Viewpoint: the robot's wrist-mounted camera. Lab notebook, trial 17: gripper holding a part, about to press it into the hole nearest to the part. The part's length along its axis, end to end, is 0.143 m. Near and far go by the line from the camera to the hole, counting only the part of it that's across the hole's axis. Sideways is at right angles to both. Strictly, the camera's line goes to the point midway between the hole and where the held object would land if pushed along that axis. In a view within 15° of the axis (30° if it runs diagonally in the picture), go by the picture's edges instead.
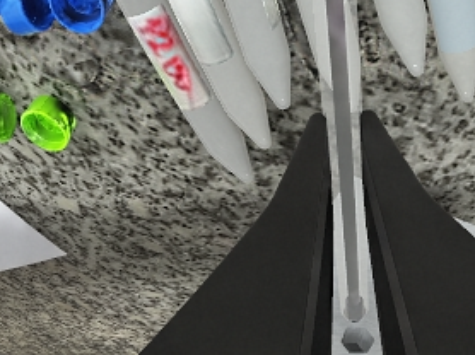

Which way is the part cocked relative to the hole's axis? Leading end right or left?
right
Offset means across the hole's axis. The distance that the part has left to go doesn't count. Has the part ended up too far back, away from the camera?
Yes
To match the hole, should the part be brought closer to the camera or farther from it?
Closer
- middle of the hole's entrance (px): [357, 339]
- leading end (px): [354, 314]
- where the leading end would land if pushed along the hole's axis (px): [347, 331]
